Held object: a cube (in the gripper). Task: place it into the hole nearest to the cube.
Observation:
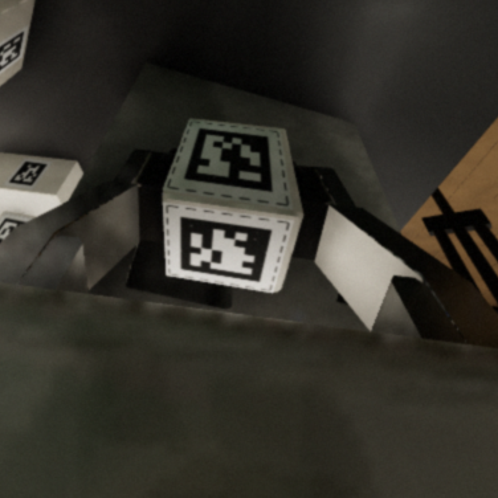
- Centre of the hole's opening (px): (188, 238)
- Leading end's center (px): (225, 231)
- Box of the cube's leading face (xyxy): [163, 186, 281, 296]
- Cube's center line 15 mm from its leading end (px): (229, 196)
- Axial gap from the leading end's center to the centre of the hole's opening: 11.6 mm
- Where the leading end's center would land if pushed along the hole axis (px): (215, 245)
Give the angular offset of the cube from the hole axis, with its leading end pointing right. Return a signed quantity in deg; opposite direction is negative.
12
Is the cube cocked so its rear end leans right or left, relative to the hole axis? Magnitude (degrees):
Left, 12°
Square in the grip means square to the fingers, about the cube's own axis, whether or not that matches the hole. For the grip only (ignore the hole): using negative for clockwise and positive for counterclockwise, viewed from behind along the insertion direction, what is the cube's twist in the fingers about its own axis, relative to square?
-2°
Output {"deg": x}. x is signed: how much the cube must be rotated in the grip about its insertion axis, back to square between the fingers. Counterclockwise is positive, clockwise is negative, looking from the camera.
{"deg": 2}
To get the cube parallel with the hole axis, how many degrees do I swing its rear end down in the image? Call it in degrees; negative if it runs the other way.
13
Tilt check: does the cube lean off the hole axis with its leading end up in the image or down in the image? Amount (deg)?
Down, 13°
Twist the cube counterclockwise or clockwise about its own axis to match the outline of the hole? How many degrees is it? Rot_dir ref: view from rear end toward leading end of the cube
Counterclockwise, 2°
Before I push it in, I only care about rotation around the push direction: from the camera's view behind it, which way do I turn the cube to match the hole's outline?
Counterclockwise
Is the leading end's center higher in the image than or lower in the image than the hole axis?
Lower
